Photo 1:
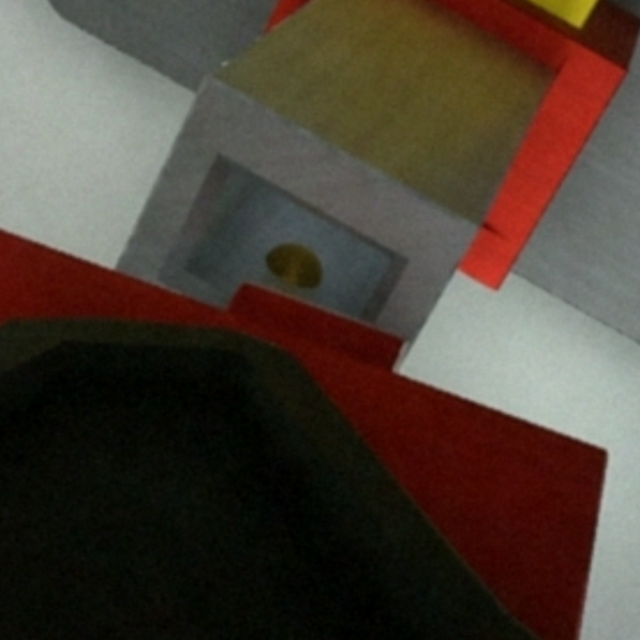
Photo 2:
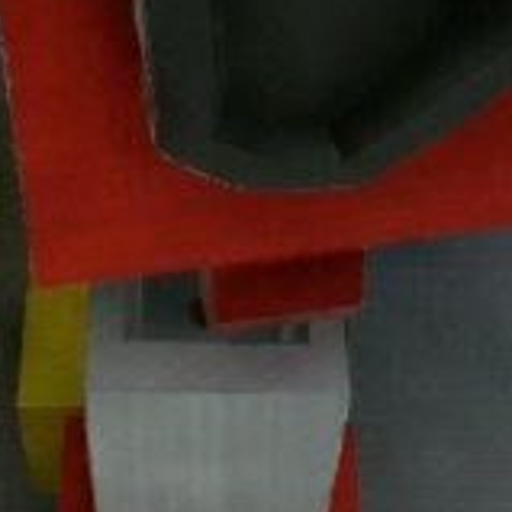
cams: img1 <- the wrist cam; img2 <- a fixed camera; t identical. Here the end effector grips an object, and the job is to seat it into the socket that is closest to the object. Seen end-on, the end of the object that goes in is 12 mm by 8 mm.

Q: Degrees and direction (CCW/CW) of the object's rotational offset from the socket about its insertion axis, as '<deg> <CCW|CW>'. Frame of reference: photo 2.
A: 11 CCW
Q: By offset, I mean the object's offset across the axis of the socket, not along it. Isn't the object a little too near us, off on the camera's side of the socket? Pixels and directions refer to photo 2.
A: Yes
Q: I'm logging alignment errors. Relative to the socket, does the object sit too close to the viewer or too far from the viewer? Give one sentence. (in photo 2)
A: It sits too close to the viewer.
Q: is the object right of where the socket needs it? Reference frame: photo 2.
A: yes
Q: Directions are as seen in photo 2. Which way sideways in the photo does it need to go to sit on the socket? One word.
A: left
